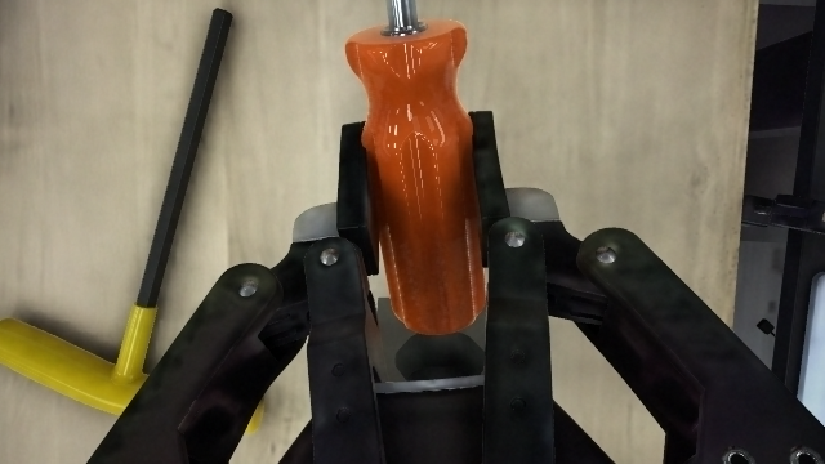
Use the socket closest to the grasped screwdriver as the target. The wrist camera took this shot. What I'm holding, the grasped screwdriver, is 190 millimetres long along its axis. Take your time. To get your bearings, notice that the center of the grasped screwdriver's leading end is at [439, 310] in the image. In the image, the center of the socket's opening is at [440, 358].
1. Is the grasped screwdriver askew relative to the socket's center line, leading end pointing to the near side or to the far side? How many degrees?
1° to the far side

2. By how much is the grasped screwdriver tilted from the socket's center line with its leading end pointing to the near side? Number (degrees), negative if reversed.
-1

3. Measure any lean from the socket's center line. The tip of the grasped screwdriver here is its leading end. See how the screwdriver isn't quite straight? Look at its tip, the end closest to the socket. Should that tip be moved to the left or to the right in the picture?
Left

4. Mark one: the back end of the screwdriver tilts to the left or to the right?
left

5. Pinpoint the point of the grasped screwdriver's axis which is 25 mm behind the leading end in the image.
[431, 243]

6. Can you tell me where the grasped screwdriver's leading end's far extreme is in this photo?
[439, 285]

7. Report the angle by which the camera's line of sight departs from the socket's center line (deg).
48

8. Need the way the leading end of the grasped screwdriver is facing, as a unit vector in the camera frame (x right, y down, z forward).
[0.12, 0.86, 0.50]

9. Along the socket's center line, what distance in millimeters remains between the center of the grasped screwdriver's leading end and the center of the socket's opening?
20.1 mm

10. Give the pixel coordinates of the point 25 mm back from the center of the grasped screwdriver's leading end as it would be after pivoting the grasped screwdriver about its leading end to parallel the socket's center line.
[439, 242]
